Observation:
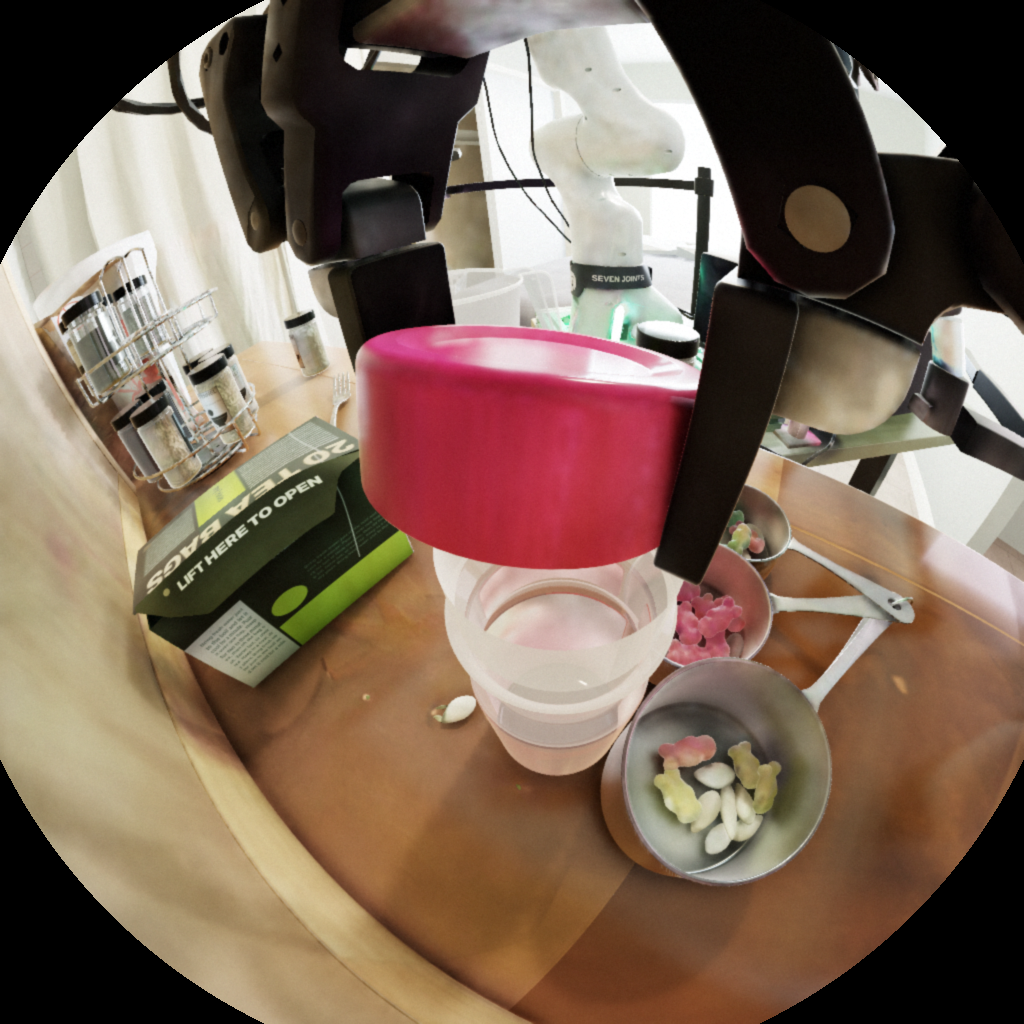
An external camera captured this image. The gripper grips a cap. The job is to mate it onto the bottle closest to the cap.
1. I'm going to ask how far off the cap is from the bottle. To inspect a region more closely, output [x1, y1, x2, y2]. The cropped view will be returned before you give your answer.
[220, 310, 750, 840]
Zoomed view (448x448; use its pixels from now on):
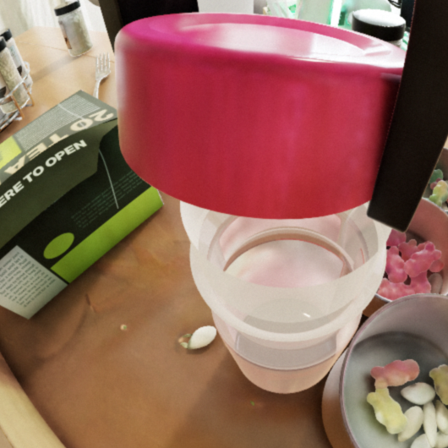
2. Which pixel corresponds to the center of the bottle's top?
[288, 235]
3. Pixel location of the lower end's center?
[259, 130]
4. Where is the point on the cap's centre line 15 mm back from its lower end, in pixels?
[267, 54]
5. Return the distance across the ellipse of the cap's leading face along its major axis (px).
275
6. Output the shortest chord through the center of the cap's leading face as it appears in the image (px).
129
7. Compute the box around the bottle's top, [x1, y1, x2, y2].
[190, 167, 384, 330]
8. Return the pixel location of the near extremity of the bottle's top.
[293, 331]
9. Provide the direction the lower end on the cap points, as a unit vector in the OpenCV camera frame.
[-0.08, 0.84, 0.53]
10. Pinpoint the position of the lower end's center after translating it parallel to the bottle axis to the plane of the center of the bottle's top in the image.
[267, 221]
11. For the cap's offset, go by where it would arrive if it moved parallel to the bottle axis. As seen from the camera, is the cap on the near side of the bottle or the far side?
far
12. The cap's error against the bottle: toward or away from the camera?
Away
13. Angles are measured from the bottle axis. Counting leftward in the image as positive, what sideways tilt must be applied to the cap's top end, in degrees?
10°
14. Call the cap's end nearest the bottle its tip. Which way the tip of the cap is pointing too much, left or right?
It points too much to the left.
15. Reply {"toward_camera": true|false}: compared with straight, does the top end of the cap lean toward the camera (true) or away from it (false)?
{"toward_camera": false}
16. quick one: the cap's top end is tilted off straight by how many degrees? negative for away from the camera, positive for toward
-13°
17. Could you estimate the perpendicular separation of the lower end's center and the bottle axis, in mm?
7
